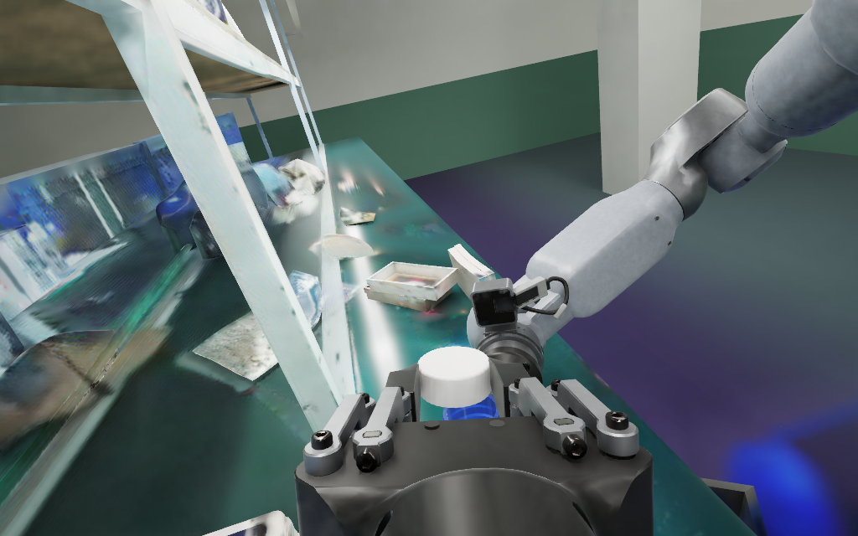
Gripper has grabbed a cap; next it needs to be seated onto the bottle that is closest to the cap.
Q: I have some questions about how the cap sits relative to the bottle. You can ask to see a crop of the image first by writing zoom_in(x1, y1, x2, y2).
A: zoom_in(390, 310, 540, 460)
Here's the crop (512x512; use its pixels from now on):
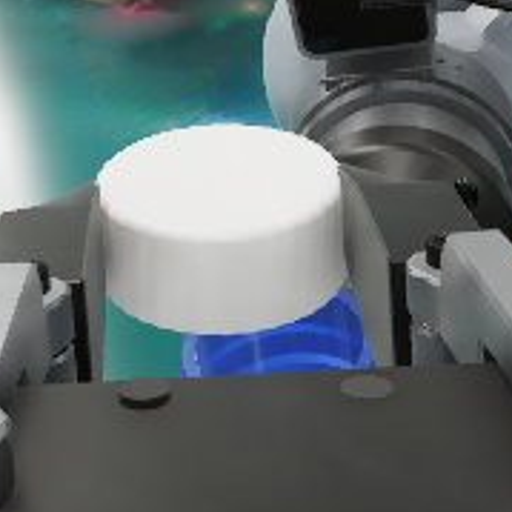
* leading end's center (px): (223, 267)
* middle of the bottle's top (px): (278, 342)
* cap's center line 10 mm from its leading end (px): (220, 206)
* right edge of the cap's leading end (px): (346, 258)
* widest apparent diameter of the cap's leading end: 248 px
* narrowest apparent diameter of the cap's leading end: 126 px
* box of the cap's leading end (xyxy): [100, 209, 347, 336]
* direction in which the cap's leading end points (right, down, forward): [0.07, 0.97, 0.24]
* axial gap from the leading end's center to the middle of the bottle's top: 16 mm
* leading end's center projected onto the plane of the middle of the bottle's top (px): (240, 348)

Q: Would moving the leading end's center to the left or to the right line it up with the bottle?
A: right

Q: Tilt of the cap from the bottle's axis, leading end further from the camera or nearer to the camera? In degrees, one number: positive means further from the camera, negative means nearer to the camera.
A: -9

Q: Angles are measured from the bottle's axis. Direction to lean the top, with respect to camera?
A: Toward the camera.

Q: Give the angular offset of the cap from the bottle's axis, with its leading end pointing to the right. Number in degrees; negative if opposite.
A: -8

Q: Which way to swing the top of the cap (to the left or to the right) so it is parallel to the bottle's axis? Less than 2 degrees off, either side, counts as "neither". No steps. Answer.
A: left
